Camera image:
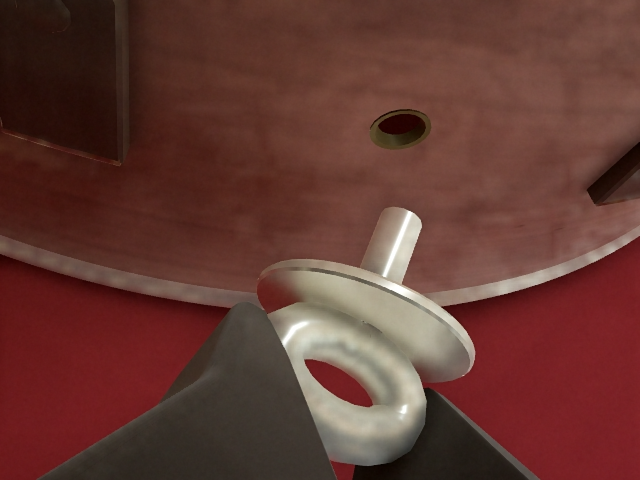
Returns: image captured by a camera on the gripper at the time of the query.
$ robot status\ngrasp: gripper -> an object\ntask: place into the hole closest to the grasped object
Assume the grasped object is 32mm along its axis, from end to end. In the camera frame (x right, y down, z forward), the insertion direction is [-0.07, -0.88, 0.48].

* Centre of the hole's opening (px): [400, 131]
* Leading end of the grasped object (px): [401, 219]
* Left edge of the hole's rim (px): [376, 135]
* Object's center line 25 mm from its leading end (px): [334, 396]
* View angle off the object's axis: 59°
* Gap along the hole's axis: 9.2 mm
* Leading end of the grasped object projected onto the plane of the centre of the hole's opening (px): [392, 162]

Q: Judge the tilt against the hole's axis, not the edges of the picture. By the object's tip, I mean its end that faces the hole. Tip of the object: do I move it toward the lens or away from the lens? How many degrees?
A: Toward the lens, 6°

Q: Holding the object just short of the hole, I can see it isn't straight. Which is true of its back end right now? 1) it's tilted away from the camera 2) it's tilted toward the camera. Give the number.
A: 2

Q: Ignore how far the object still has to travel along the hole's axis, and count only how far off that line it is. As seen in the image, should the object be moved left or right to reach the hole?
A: Right

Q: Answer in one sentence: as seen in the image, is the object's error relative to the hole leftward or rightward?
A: Its error is leftward.

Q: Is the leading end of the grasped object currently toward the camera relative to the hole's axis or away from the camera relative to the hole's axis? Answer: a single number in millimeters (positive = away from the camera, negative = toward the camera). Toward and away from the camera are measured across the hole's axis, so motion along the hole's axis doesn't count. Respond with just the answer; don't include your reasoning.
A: 6.5

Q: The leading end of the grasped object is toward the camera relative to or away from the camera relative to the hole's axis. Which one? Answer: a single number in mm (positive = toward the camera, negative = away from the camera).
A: -6.5

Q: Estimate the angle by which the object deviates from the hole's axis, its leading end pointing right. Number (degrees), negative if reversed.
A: 24

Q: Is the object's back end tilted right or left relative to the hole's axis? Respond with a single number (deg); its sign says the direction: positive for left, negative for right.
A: 24
